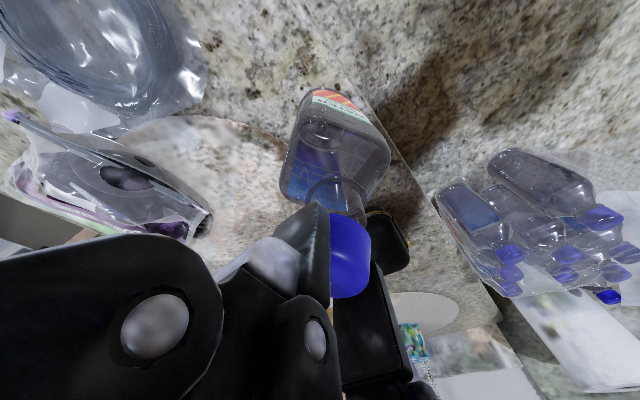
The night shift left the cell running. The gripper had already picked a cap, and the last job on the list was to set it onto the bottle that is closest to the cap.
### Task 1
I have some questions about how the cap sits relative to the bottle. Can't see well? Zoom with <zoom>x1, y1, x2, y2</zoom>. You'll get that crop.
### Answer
<zoom>280, 190, 400, 310</zoom>
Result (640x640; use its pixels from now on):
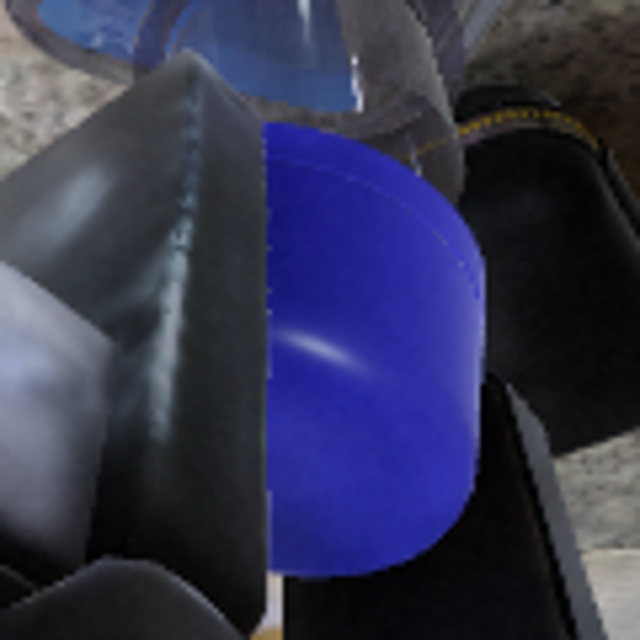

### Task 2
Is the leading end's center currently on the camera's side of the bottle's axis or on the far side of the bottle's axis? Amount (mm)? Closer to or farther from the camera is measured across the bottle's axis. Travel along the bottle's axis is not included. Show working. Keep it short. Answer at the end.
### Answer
Leading end at [286, 265], bottle at [311, 187]
Gap along the axis ≈ 6.3 mm
Pushed straight on, it lands at [281, 206]
Its miss has a component of 16.6 px away from the camera
Scale that way ≈ 8.23 px/mm
Offset = 16.6 / 8.23 = 2.0 mm
Answer: 2.0 mm to the far side

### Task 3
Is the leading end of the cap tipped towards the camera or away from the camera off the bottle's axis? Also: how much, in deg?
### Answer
2 degrees away

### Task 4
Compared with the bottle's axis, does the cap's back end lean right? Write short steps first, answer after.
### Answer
Leading end at [286, 265]
10 mm back along its center line: [261, 370]
If it were straight, that would be at [295, 375]
The difference has a component of 33.1 px left
At about 13.89 px/mm, that's 33.1 / 13.89 = 2.4 mm
Its back end leans asin(2.4 / 10) = 14° that way, so its leading end points right
Answer: no
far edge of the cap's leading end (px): [297, 383]
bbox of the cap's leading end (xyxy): [102, 117, 485, 385]
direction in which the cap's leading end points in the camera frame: [0.23, -0.59, 0.77]
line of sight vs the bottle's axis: 46 degrees
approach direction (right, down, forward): [-0.01, -0.62, 0.78]
